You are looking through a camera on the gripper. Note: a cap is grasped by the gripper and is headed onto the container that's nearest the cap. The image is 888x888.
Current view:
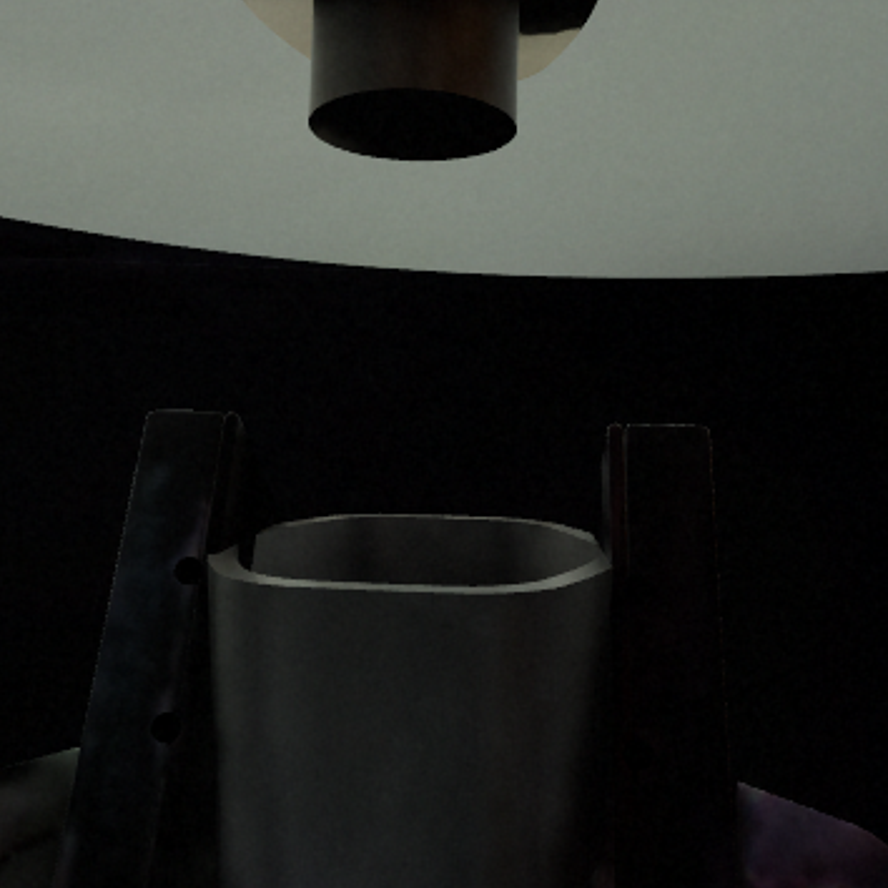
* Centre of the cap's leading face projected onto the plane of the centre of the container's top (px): [430, 110]
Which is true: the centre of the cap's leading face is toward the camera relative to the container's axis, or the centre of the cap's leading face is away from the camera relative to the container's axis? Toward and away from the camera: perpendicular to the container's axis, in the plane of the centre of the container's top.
Toward
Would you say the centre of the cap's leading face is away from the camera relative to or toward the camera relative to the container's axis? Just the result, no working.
Toward
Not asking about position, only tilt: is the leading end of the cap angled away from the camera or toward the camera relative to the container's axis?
Toward
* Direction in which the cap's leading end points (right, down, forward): [0.01, -1.00, 0.00]
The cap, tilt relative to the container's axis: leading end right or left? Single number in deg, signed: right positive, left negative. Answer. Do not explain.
-1
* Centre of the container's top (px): [412, 129]
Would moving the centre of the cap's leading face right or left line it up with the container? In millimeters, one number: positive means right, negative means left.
-1.5
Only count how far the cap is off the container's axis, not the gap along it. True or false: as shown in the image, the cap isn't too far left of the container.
True
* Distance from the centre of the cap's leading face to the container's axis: 5.2 mm
